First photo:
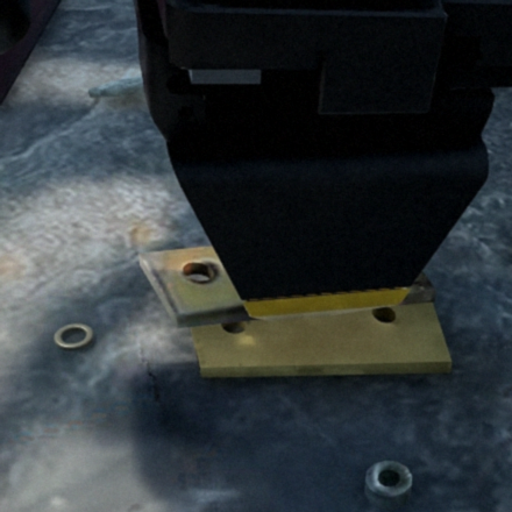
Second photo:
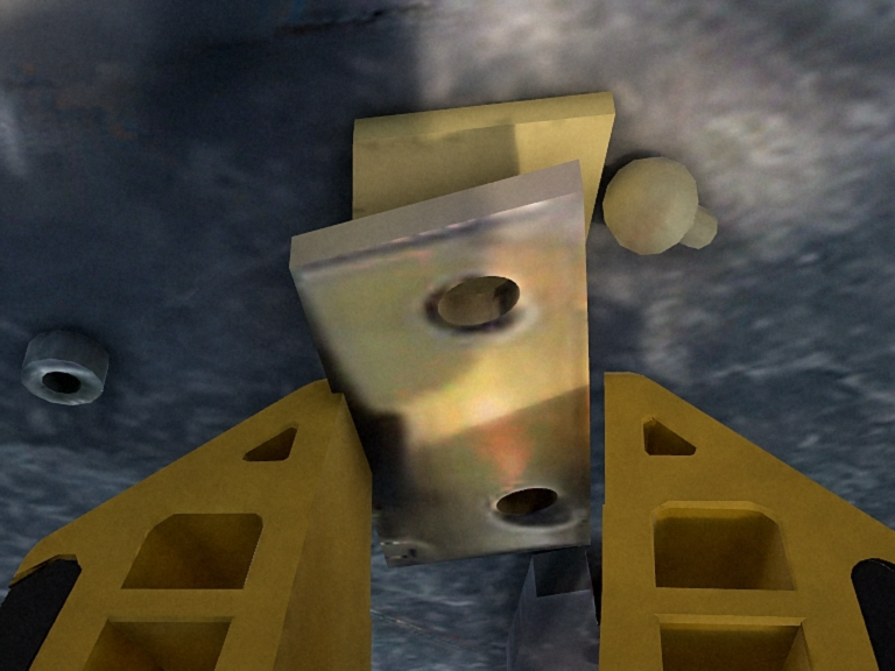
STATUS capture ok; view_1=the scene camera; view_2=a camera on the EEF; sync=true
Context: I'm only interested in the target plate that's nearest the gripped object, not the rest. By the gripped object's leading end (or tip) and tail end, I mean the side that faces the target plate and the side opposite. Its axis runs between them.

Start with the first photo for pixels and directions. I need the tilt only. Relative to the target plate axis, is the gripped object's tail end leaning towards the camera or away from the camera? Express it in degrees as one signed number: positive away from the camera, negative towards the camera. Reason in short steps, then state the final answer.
Leading end at (288,283)
10 mm back along its center line: (288,251)
If it were straight, that would be at (287,251)
The difference has a component of 0.1 px away from the camera
At about 2.42 px/mm, that's 0.1 / 2.42 = 0.0 mm
Its tail end leans asin(0.0 / 10) = 0° that way
Answer: 0

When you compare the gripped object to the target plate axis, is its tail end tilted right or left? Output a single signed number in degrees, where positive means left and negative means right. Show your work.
Leading end at (288,283)
10 mm back along its center line: (288,251)
If it were straight, that would be at (287,251)
The difference has a component of 0.9 px right
At about 4.11 px/mm, that's 0.9 / 4.11 = 0.2 mm
Its tail end leans asin(0.2 / 10) = 1° that way, so its leading end points left
Answer: -1
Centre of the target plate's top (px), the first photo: (316,329)
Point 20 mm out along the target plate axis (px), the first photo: (316,269)
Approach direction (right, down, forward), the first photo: [-0.09, 0.75, 0.65]
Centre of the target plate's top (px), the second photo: (457,327)
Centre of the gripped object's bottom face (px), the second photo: (462,398)
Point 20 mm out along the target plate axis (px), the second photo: (459,464)
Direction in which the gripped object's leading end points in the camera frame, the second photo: [-0.01, -0.80, 0.60]
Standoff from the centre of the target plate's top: 15.9 mm
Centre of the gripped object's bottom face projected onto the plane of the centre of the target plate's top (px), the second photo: (460,289)
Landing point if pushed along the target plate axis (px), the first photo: (289,330)
